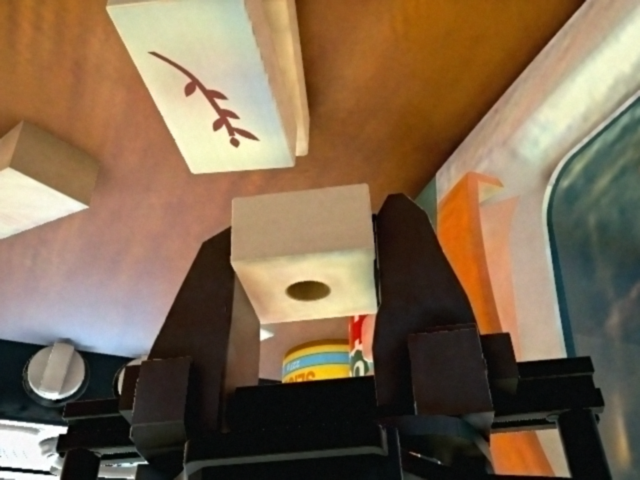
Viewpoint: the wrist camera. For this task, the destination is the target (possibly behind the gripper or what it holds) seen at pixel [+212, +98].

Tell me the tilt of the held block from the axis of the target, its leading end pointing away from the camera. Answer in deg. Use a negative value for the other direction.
0.9

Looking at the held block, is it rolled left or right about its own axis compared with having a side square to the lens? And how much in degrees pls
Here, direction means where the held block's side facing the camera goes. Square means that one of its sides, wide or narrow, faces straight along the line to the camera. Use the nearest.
6.8° left

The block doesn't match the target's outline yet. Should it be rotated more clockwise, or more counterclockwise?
It should be rotated more counterclockwise.

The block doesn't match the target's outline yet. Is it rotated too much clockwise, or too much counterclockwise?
It's rotated too much clockwise.

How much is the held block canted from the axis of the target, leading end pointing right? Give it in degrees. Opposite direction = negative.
-4.1
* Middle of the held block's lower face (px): [309, 227]
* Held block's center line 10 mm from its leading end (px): [310, 266]
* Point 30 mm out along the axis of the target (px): [198, 197]
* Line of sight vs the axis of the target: 48.5°
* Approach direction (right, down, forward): [0.03, -0.86, 0.51]
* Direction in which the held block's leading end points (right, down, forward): [-0.04, -0.85, 0.52]
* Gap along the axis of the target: 35 mm
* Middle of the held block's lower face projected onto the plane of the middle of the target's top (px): [314, 109]
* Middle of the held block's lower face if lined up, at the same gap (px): [195, 217]
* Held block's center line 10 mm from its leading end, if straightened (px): [307, 266]
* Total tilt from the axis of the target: 4.2°
